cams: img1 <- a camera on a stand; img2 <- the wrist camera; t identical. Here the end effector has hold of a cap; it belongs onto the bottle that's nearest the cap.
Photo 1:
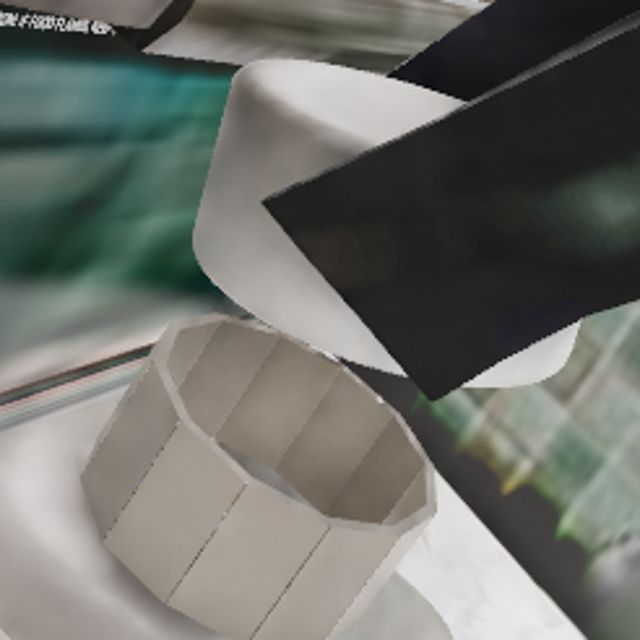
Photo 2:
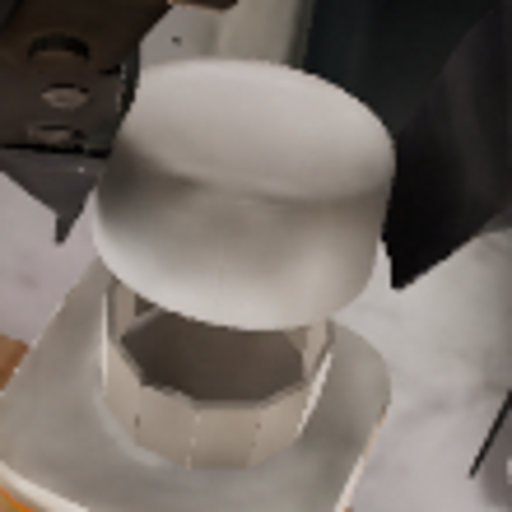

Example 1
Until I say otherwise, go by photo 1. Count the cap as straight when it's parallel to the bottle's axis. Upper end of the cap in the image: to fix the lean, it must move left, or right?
right
